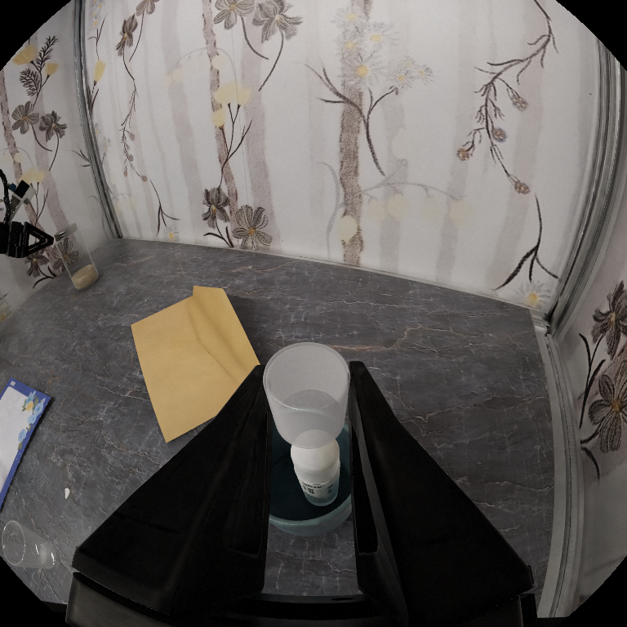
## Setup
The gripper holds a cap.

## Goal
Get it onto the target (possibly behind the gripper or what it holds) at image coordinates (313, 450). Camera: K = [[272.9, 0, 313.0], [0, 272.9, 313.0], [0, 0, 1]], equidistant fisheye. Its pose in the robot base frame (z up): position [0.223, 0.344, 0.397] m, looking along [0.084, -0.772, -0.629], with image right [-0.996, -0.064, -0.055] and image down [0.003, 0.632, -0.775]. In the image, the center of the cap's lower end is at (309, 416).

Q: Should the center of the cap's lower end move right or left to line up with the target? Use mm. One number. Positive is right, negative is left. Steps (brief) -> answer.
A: Leading end at (309, 416), target at (313, 450)
Gap along the axis ≈ 31.9 mm
Pushed straight on, it lands at (314, 449)
Its miss has a component of 0.6 px right
Scale that way ≈ 2.18 px/mm
Offset = 0.6 / 2.18 = 0.3 mm
Answer: -0.3
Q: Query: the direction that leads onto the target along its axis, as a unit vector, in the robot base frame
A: [0.00, 0.00, -1.00]
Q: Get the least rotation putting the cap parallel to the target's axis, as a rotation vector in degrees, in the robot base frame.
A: [2, 2, 0]
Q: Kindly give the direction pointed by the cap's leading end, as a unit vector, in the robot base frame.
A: [0.03, -0.04, -1.00]
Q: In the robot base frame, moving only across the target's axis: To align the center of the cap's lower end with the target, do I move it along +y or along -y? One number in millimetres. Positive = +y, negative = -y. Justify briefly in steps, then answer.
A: Move right ≈ -0.3 mm, along [-0.98, -0.19, 0.00]
Move to the far side ≈ -0.4 mm, along [0.19, -0.98, 0.00]
y: -0.3 × -0.19 + -0.4 × -0.98 = 0.4 mm
Answer: 0.4
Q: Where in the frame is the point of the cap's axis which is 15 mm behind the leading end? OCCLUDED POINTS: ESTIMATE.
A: (308, 396)
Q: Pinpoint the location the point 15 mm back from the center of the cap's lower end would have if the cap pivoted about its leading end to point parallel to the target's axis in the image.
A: (306, 394)
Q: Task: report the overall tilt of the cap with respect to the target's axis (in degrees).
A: 3 degrees
